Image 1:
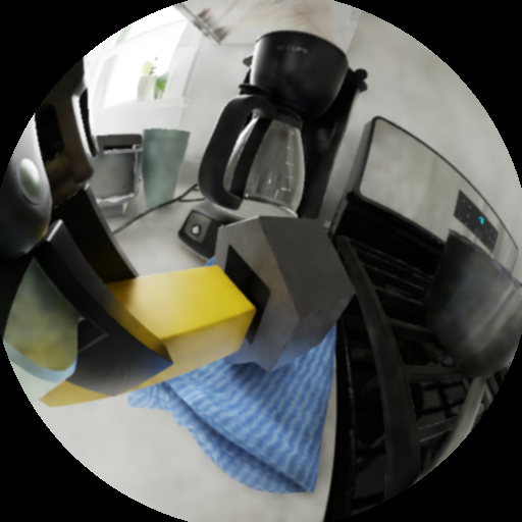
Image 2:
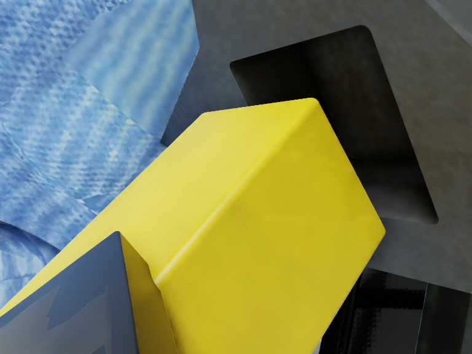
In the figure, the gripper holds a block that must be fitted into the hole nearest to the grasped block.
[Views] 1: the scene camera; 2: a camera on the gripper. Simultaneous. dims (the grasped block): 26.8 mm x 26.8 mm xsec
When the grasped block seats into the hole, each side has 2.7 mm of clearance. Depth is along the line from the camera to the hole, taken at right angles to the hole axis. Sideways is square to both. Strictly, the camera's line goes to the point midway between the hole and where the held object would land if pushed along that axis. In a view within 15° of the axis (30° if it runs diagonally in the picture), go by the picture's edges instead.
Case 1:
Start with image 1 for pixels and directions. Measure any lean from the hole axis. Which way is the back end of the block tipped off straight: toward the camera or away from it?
The back end is tipped toward the camera.
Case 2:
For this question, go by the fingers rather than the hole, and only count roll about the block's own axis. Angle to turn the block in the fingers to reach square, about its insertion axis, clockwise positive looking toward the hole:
-2.0°
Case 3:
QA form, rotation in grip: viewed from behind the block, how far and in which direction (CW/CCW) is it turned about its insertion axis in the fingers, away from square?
2.0° CW
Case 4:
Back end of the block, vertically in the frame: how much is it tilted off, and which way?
3.0°, down
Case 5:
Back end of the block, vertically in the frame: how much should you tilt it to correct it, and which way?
3.0°, up
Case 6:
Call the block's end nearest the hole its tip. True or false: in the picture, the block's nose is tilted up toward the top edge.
True
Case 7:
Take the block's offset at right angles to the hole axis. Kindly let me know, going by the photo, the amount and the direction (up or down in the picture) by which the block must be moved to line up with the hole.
Up, 4.4 mm
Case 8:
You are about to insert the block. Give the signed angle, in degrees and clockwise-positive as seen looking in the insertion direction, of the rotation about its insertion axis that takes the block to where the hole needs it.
-2.2°
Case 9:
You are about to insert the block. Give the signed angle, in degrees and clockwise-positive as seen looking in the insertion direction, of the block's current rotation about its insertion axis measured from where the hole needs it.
+2.2°
